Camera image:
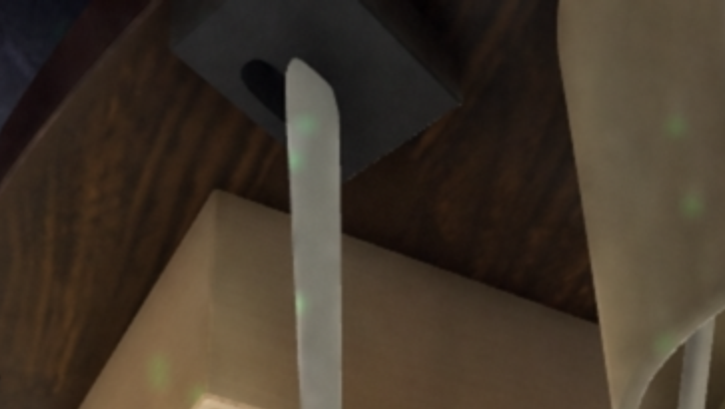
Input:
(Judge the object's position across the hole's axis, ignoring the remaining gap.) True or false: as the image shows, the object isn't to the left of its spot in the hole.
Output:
True

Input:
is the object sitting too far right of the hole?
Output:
yes

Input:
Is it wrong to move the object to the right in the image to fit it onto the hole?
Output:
Yes

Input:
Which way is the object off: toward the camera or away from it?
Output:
Toward the camera, 8.1 mm.

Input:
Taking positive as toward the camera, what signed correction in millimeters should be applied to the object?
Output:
-8.1 mm

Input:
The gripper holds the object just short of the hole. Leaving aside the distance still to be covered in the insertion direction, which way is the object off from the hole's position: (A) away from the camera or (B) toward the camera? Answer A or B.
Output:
B

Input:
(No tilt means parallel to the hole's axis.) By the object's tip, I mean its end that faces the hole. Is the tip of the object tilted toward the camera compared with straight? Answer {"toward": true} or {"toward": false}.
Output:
{"toward": true}

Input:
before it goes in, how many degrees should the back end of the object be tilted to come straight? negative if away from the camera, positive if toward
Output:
+4°

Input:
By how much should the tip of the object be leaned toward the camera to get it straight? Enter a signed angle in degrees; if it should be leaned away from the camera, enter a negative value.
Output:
-4°
